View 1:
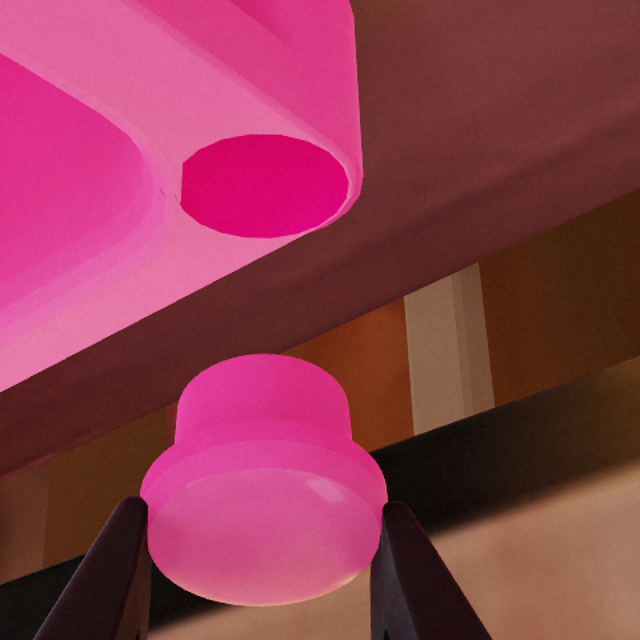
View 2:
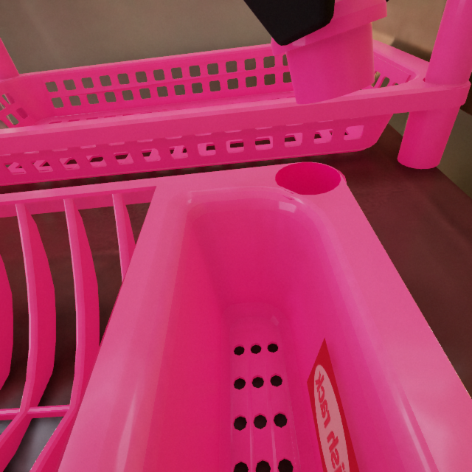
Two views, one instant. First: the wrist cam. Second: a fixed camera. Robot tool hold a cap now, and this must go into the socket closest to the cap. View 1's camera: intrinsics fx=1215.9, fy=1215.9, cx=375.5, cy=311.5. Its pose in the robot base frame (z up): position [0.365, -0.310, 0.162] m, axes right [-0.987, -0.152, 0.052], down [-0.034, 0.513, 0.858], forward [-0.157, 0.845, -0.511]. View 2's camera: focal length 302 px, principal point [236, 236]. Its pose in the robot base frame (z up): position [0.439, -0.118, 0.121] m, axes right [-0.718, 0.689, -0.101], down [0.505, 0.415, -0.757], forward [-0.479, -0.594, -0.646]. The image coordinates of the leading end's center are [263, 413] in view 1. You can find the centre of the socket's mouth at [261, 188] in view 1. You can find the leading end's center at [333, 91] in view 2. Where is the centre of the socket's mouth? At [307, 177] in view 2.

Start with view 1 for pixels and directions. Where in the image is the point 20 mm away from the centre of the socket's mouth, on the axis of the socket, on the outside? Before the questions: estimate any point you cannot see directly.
[261, 313]
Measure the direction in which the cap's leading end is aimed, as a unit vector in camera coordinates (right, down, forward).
[-0.07, -0.69, 0.72]
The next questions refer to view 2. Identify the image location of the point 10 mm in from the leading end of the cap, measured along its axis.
[328, 53]
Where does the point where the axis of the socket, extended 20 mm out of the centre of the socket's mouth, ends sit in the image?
[310, 124]
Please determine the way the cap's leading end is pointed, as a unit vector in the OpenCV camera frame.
[0.29, 0.83, 0.47]
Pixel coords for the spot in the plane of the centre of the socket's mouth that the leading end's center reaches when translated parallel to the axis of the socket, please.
[324, 182]
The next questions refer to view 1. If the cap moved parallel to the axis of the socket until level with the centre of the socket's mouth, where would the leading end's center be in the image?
[262, 218]
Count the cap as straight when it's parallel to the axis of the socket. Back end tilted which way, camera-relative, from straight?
Toward the camera.
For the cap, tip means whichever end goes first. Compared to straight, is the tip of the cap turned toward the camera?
No
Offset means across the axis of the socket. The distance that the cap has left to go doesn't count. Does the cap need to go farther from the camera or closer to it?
Closer to the camera, by 7.1 mm.
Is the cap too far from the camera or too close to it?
Too far from the camera, by 7.1 mm.
